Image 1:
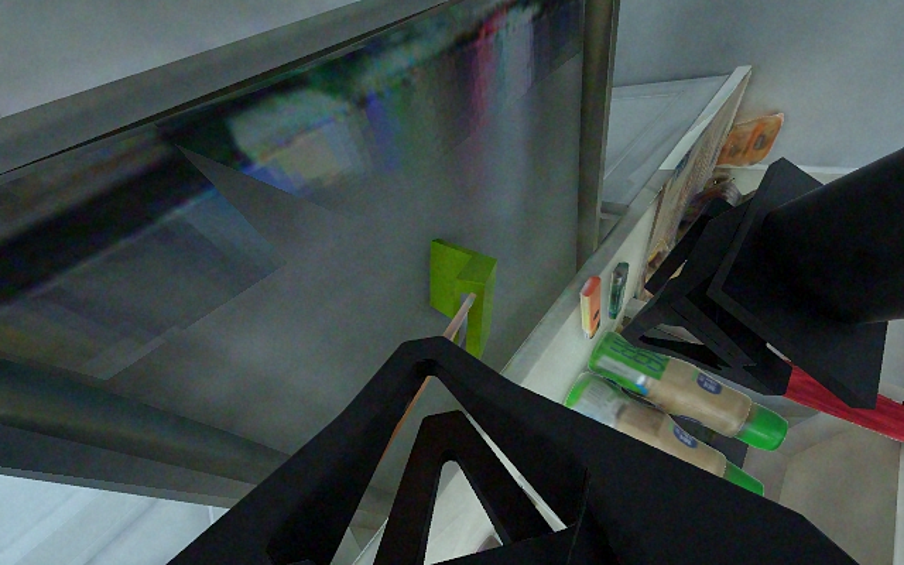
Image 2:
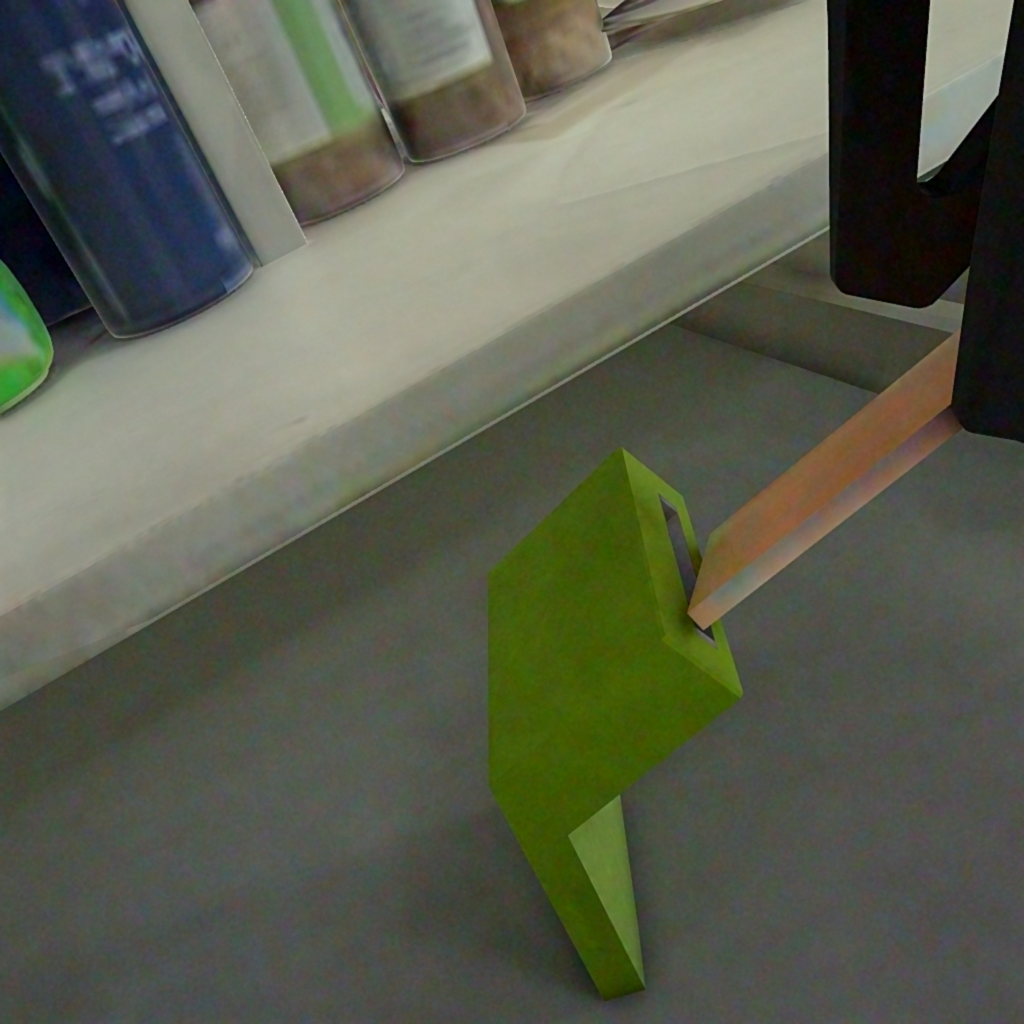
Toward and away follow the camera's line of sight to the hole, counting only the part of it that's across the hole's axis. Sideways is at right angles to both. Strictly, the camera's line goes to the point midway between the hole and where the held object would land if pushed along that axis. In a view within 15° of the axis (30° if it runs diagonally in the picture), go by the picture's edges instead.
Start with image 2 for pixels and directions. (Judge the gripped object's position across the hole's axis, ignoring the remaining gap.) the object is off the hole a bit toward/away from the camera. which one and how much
toward, 3.9 mm
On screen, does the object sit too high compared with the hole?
No
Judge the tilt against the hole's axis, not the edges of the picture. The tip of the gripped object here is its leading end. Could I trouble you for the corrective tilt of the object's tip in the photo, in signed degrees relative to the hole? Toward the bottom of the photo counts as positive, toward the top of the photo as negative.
+2°
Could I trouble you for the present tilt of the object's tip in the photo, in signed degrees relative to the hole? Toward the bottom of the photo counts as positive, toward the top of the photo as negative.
-2°
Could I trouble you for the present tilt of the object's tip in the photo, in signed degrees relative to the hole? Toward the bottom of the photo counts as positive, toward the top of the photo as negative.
-2°
